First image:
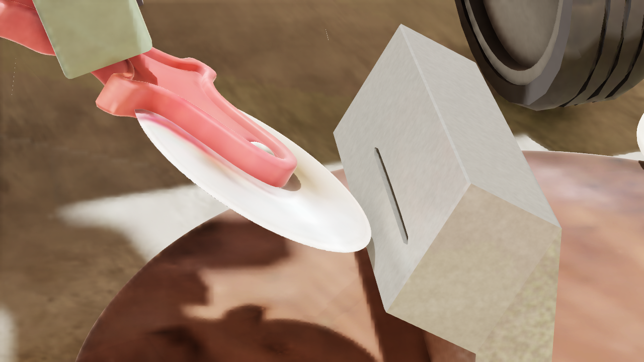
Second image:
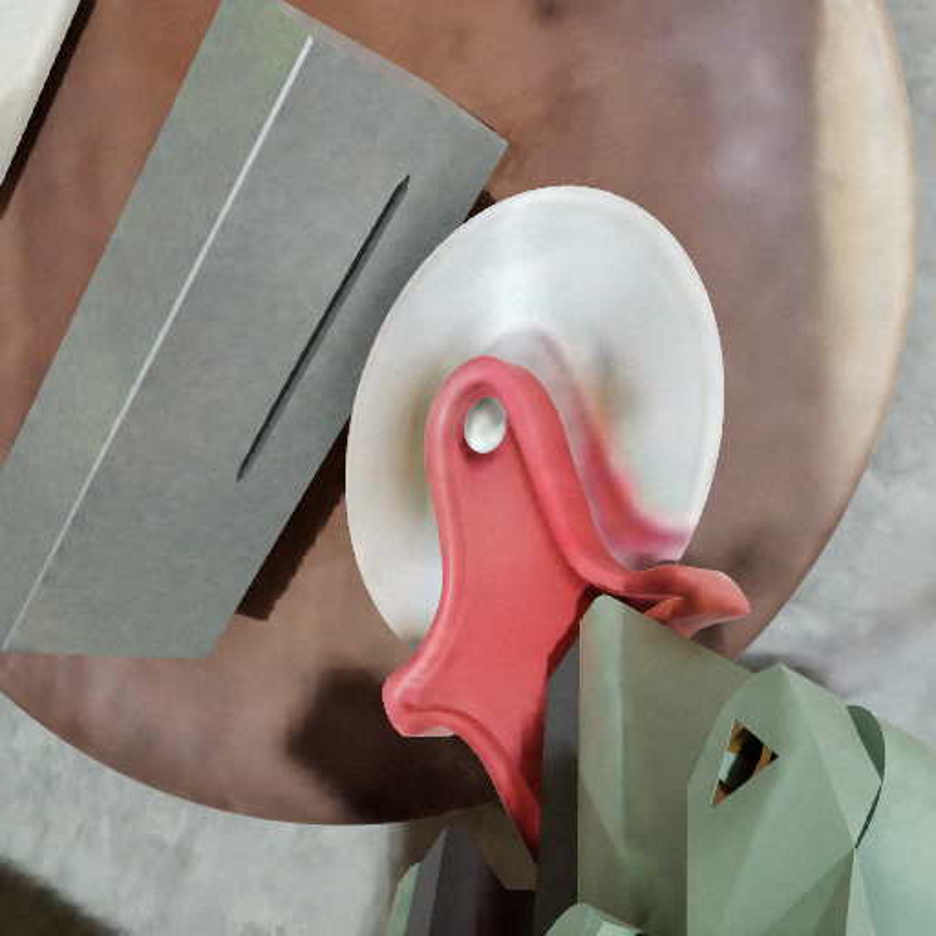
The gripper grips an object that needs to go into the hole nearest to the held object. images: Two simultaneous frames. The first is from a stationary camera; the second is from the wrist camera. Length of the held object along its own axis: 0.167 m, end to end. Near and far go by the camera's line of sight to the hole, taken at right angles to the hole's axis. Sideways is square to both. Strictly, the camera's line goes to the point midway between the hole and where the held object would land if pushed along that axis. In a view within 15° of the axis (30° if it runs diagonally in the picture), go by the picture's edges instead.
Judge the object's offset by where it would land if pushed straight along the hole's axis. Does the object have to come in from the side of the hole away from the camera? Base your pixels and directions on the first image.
No
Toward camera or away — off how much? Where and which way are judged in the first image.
8.5 mm toward the camera.
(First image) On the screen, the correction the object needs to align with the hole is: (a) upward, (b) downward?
(a) upward
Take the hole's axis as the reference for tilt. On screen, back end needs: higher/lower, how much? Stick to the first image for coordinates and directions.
Lower, 3°
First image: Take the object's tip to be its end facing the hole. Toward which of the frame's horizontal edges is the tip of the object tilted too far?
Toward the bottom edge
